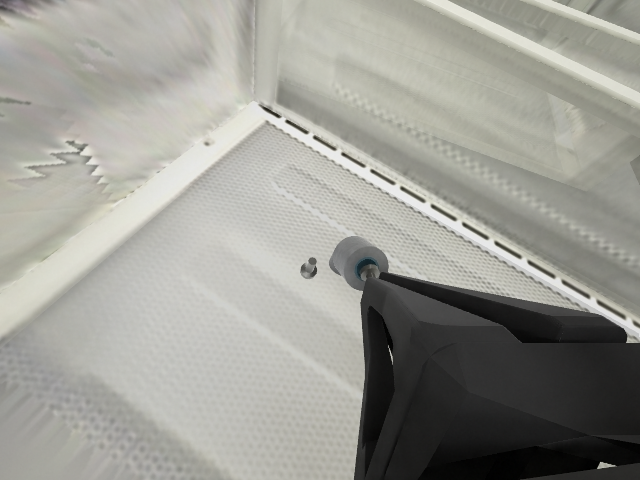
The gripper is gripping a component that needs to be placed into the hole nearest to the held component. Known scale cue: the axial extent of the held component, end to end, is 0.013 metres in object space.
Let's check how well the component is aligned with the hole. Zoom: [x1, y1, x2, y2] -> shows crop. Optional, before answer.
[330, 220, 430, 320]
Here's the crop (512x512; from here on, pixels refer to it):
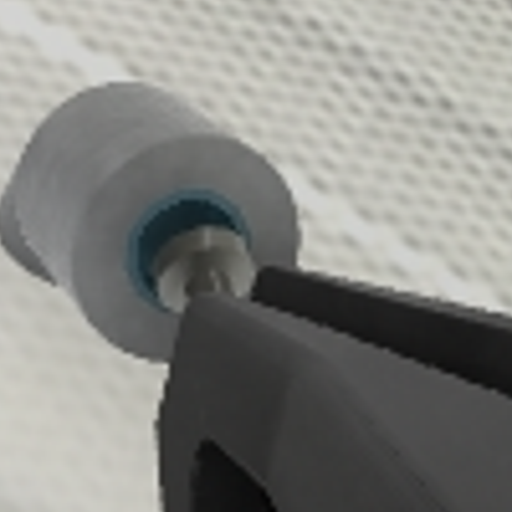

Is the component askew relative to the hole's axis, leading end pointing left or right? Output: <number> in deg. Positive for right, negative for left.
3

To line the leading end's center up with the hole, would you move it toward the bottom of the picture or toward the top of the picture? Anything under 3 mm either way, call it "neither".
neither

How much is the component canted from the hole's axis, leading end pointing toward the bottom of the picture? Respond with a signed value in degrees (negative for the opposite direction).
-26

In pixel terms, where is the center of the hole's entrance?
(188, 252)

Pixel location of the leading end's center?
(199, 261)

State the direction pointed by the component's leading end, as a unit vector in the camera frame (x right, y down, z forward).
[-0.13, -0.65, 0.75]

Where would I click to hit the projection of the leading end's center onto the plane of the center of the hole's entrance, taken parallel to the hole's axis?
(190, 253)

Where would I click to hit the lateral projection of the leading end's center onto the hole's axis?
(197, 260)
